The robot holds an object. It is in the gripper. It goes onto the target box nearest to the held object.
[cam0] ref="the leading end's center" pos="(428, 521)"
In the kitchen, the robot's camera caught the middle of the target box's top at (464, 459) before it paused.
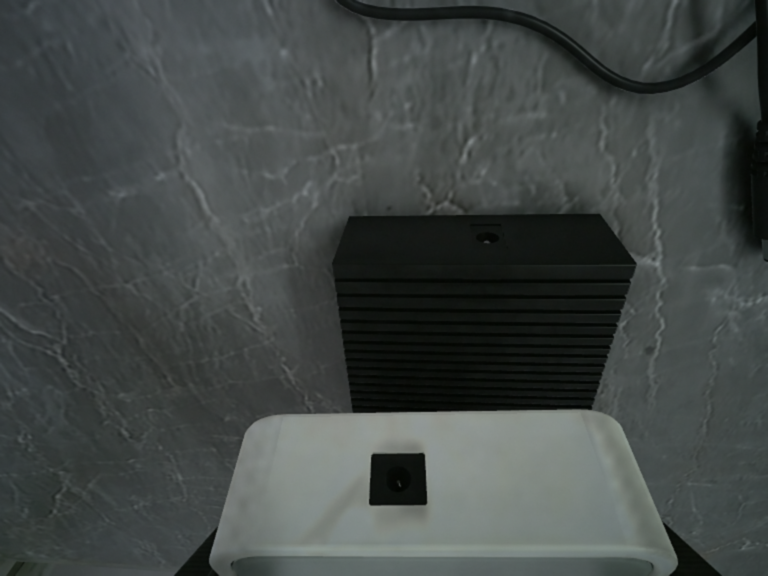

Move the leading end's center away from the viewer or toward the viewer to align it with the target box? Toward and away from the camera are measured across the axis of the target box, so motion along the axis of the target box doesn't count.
Away

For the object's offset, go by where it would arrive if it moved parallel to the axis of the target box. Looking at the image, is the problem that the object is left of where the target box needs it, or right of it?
It's left of it.

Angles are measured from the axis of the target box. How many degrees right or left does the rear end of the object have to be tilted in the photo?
3° left.

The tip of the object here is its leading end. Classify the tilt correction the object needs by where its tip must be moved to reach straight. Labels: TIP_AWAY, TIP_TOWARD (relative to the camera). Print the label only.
TIP_AWAY

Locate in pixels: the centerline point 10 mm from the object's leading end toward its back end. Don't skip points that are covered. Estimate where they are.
(430, 566)

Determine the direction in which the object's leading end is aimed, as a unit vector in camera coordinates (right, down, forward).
[0.02, -0.67, 0.74]

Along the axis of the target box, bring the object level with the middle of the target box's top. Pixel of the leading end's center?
(428, 435)

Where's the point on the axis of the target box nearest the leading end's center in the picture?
(470, 545)

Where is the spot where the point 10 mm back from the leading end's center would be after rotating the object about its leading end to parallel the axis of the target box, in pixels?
(427, 563)
